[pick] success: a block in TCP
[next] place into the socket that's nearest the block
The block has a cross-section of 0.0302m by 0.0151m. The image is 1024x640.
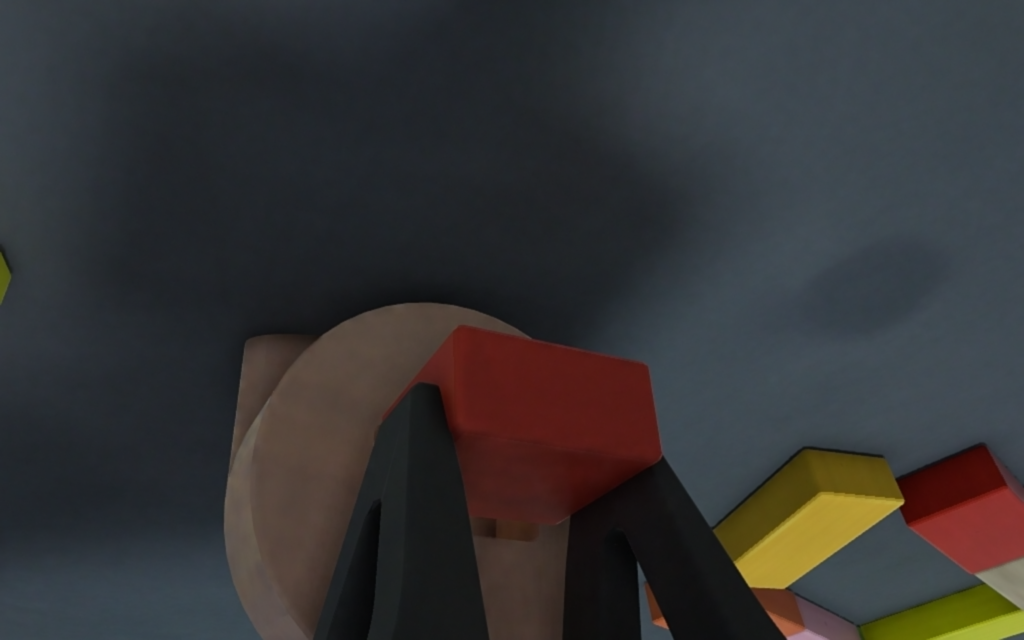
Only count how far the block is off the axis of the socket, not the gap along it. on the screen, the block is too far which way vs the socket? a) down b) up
a
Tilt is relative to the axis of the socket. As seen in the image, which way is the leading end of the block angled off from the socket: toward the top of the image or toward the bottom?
bottom
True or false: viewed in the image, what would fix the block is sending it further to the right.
True
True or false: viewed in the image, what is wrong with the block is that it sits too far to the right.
False
